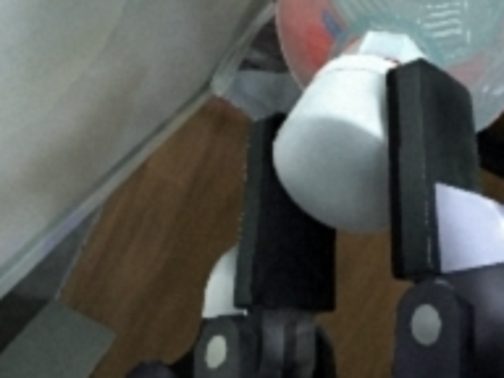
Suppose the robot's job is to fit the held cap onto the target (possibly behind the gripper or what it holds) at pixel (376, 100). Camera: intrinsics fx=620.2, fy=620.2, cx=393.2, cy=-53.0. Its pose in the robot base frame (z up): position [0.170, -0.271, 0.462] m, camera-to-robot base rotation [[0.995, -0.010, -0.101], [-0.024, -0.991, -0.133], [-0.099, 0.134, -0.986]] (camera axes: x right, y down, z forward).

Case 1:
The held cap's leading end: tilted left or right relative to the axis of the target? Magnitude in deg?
7.2° right
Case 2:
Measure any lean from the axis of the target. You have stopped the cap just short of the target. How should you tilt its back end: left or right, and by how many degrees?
Right, 7.2°
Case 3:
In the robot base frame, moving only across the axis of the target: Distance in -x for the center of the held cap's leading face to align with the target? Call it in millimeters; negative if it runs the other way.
0
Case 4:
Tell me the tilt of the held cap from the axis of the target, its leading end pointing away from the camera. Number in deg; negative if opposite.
-18.0
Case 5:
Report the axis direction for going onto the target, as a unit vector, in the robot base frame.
[0.00, 0.00, -1.00]
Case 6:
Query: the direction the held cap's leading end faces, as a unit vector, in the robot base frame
[0.22, 0.25, -0.94]
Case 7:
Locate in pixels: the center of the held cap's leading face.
[373, 114]
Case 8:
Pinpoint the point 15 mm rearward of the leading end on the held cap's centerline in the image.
[348, 159]
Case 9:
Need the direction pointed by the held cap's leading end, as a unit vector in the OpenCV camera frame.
[0.30, -0.38, 0.87]
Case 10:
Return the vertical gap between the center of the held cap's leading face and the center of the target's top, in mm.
9
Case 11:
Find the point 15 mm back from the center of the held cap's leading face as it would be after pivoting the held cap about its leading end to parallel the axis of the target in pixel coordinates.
[363, 144]
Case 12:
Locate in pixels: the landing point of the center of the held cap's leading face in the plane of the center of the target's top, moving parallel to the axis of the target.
[378, 99]
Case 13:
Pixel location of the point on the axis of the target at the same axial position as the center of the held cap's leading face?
[371, 115]
